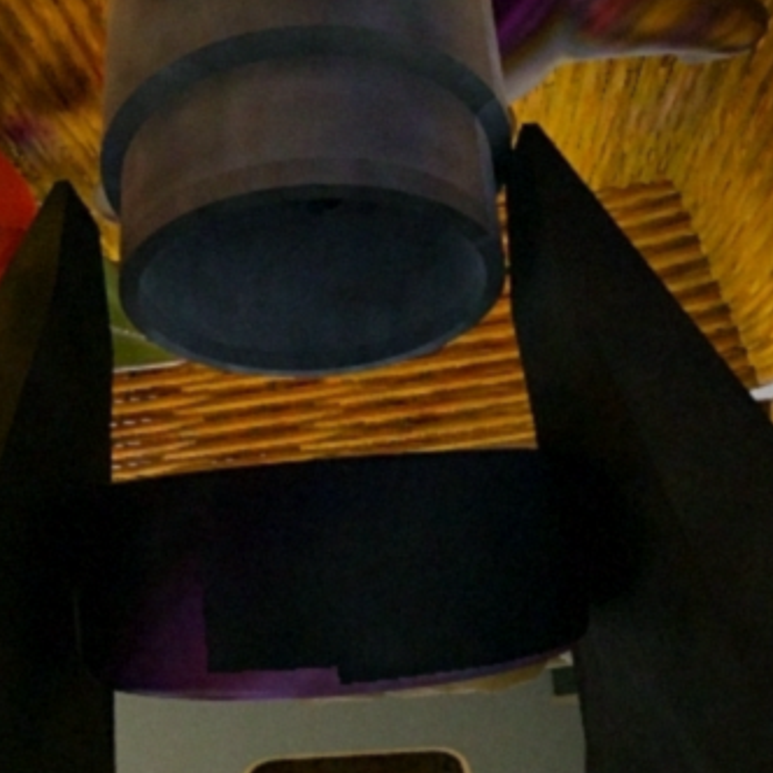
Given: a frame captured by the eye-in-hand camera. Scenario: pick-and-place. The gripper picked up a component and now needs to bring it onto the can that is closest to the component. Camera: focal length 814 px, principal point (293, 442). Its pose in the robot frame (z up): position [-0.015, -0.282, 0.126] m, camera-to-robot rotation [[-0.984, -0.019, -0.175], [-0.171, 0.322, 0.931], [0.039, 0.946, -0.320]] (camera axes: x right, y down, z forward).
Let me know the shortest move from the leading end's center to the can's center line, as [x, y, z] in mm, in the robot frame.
[0.5, -3.6, 0.0]
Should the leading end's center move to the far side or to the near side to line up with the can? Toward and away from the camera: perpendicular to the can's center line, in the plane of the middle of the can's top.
near side
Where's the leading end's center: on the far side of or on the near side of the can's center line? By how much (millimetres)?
4 mm to the far side
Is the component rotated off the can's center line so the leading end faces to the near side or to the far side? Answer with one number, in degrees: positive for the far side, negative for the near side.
-13
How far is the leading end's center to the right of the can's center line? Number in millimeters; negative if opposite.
0
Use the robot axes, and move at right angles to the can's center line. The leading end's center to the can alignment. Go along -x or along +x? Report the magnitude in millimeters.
0 mm
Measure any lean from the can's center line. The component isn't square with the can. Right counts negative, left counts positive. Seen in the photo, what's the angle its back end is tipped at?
-2°
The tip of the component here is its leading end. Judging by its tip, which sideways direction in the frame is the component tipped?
Left
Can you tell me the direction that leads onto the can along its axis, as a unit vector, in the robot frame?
[0.00, 0.00, -1.00]
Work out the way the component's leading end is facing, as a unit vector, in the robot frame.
[0.08, -0.21, -0.97]
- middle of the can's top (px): (311, 301)
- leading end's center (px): (317, 477)
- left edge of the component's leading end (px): (78, 497)
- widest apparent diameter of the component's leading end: 504 px
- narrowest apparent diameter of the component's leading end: 31 px
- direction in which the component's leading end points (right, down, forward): [-0.08, -0.99, 0.10]
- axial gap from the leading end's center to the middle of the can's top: 18 mm
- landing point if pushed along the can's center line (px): (309, 317)
